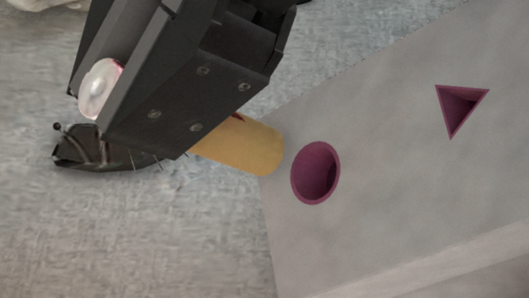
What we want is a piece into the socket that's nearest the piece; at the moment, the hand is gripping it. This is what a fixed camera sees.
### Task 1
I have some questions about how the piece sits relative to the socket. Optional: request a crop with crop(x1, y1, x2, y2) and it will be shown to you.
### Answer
crop(150, 70, 340, 260)
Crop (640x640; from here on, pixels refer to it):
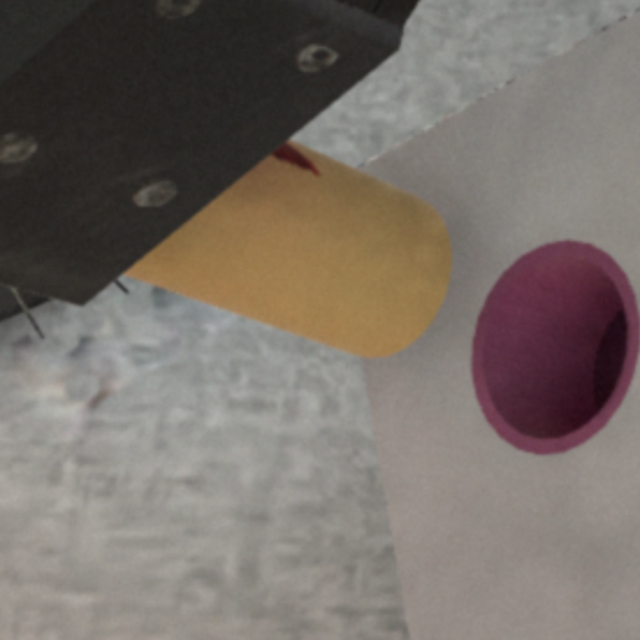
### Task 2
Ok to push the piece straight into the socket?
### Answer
Not yet. Tilt the piece's rear end 5° toward the bottom of the picture, pivoting on its leading end. Shift the piece 0.30 cm toward the bottom of the picture and 0.98 cm to the near side. Then guide it straight in.
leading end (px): (387, 275)
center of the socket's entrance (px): (553, 346)
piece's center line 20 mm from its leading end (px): (252, 224)
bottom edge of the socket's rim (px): (531, 438)
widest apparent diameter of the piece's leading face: 171 px
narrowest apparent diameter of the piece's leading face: 124 px
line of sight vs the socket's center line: 41°
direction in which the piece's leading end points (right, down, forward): [0.64, 0.25, 0.72]
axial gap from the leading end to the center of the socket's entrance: 1.60 cm
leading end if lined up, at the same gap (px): (449, 321)
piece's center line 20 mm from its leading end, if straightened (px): (244, 240)
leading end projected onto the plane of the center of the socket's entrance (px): (491, 301)
